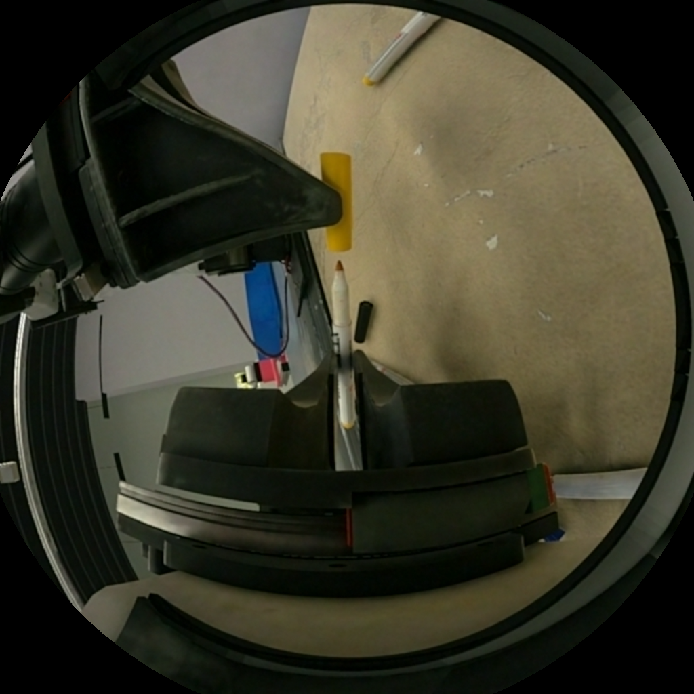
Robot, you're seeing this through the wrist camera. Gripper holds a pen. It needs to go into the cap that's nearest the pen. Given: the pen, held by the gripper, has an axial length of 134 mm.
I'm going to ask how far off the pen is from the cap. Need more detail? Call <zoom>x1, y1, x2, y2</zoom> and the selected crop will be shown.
<zoom>310, 220, 410, 320</zoom>
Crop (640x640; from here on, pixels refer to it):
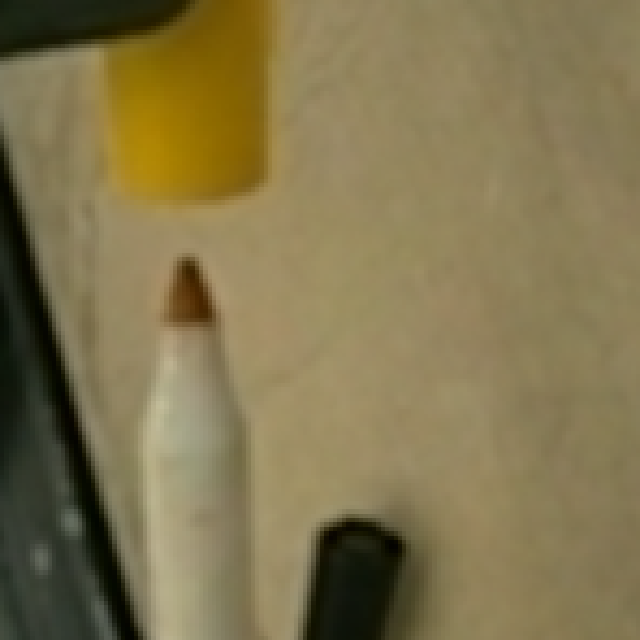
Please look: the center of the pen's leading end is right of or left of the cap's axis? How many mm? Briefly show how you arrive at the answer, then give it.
Leading end at (187, 256), cap at (192, 177)
Gap along the axis ≈ 4.9 mm
Pushed straight in, it lands at (183, 189)
Its miss has a component of 8.8 px left
Scale that way ≈ 14.91 px/mm
Offset = 8.8 / 14.91 = 0.6 mm
Answer: 0.6 mm left
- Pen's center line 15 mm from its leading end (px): (197, 445)
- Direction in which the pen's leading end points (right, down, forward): [-0.03, -0.73, -0.68]
